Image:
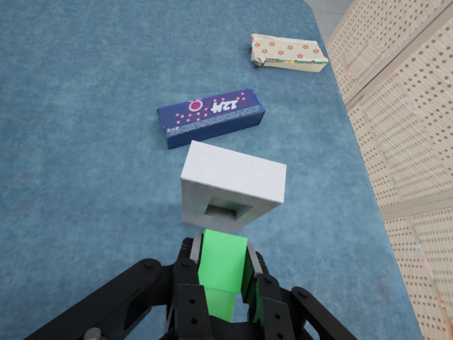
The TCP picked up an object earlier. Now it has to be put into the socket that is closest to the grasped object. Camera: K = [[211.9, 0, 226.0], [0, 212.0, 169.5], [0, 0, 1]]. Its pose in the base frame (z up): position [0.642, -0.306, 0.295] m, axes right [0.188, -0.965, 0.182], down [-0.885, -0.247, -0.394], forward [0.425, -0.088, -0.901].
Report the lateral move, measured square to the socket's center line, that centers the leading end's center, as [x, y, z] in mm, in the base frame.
[0.0, 0.7, 4.4]

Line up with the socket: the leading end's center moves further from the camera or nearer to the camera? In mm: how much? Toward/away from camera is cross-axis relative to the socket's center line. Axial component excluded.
Can't tell exactly from this view: probably between 17 mm nearer and 2 mm nearer. I'd look again from closer, or from another side.

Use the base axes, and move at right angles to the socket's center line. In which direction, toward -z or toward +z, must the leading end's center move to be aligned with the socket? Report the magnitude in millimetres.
Unclear from this view: somewhere between 2 mm -z and 11 mm +z. A closer look or another angle would help.

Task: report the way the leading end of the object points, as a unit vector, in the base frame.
[1.00, 0.00, -0.01]

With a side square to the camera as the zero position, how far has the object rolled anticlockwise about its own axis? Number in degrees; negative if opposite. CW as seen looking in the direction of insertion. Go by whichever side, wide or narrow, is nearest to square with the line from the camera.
-7.6

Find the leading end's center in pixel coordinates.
(220, 237)

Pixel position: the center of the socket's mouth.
(225, 210)

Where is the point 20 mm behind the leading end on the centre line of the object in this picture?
(215, 263)

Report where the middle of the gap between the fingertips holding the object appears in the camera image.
(220, 253)

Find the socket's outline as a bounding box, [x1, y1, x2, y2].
[203, 196, 253, 221]

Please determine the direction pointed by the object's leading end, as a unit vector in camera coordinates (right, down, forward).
[0.18, -0.88, 0.43]

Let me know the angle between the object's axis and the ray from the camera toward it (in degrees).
82.1°

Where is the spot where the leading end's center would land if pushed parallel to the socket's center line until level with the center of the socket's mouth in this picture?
(225, 212)
